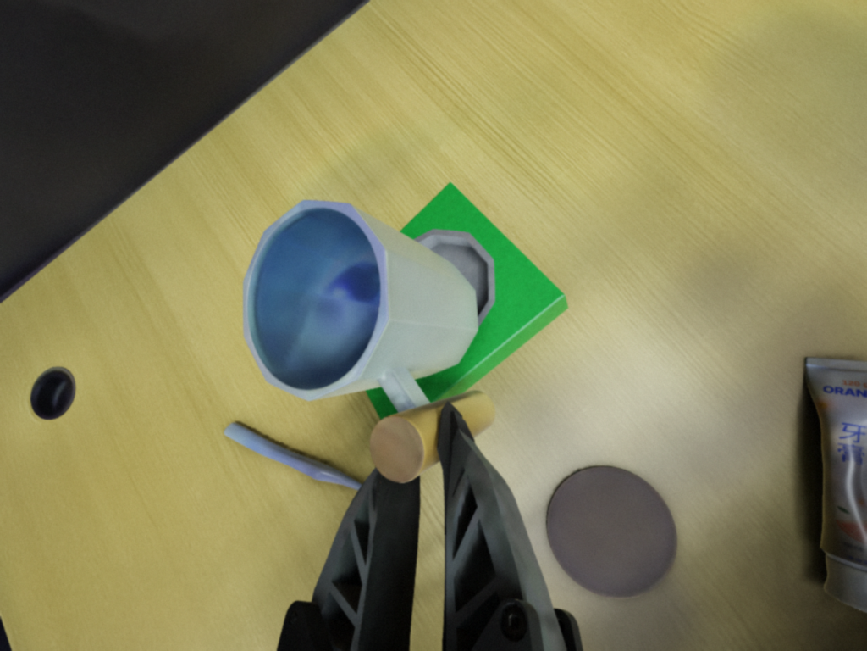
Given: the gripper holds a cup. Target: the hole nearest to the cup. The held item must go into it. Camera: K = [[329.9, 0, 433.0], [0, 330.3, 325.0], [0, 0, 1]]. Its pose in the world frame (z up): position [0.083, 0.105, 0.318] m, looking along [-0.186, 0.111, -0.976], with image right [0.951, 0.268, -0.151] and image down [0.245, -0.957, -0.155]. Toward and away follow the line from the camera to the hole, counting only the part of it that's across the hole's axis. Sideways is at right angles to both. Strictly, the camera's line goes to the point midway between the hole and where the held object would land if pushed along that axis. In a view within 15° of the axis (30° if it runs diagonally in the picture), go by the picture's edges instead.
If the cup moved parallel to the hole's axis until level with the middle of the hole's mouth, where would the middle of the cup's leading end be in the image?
(429, 319)
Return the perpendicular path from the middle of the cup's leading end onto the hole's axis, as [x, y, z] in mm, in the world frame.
[-4.5, 22.0, -1.4]
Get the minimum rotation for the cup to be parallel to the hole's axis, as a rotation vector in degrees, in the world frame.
[-9, -1, -3]
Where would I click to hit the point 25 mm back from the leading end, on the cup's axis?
(404, 313)
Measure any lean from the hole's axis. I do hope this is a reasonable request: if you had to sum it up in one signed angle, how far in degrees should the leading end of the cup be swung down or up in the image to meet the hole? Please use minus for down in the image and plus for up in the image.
-8.8°
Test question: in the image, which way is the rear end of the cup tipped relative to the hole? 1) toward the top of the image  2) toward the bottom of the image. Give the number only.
2
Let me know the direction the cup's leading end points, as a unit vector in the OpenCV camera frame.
[0.44, 0.05, 0.89]
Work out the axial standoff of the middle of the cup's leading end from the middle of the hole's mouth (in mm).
9
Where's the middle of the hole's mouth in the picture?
(431, 289)
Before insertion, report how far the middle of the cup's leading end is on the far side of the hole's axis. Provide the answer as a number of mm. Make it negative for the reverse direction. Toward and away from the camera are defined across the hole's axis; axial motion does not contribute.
-12
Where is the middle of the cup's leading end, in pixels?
(423, 316)
